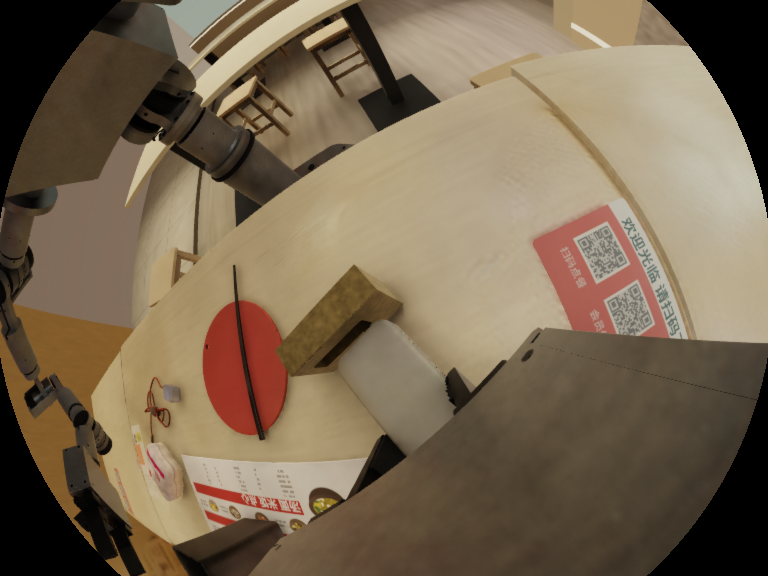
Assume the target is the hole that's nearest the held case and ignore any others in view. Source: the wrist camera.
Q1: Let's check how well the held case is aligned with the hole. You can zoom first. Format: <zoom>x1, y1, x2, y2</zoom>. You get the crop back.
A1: <zoom>260, 190, 520, 450</zoom>
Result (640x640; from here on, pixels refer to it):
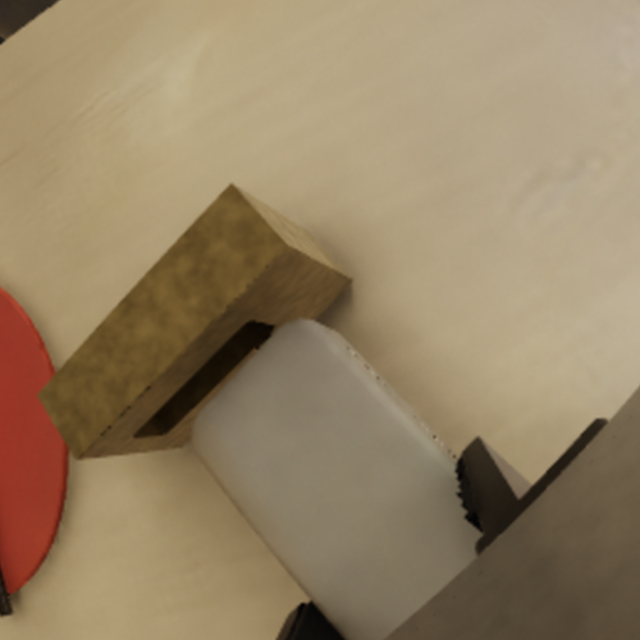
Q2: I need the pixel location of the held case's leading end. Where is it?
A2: x=250, y=373
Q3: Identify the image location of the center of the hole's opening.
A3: x=203, y=382
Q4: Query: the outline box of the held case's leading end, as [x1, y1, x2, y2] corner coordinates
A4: [187, 315, 312, 424]
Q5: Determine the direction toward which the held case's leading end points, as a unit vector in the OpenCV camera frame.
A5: [-0.62, -0.61, 0.50]
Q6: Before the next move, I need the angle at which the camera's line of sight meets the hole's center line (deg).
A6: 71°
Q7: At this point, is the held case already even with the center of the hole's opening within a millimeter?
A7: No
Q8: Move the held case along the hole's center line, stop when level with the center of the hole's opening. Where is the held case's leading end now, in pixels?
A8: x=228, y=346
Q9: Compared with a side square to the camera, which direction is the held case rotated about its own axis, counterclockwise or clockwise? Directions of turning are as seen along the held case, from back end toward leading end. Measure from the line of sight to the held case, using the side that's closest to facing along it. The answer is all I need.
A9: Counterclockwise
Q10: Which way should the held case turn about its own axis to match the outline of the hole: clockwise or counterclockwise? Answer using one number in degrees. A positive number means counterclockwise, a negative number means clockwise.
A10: 2
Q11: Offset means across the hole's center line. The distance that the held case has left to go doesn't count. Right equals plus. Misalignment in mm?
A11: 13.8 mm
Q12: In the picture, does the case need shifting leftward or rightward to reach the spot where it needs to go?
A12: It needs shifting leftward.
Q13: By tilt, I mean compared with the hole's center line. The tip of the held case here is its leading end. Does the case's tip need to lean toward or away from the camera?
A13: It needs to lean toward the camera.
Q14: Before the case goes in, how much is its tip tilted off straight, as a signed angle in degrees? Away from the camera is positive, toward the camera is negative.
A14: +7°
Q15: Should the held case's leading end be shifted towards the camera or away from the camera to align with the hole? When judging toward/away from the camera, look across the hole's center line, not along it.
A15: Away
